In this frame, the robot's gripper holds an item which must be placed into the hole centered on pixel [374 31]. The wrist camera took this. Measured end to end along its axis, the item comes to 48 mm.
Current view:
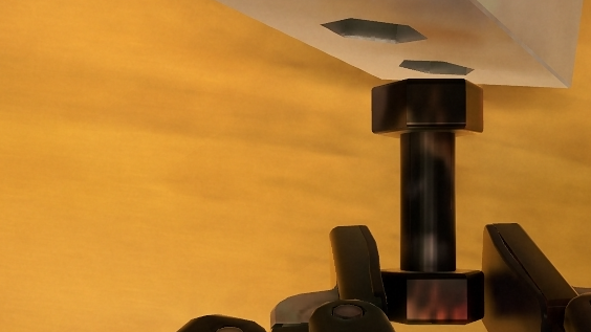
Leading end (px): x=427, y=83
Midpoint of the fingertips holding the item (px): x=423, y=269
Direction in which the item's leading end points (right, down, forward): [0.00, -1.00, 0.03]
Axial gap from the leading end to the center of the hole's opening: 10.6 mm
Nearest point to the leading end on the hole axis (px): x=367, y=80
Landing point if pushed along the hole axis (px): x=434, y=32
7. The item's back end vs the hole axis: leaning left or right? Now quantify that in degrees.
8° right
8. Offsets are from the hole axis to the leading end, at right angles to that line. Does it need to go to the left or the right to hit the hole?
left
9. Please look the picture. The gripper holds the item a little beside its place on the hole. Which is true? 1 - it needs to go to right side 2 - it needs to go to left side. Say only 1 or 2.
2
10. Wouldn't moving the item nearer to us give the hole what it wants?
No
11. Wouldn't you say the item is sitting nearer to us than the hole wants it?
Yes
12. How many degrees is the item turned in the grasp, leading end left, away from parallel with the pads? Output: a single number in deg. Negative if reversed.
-2
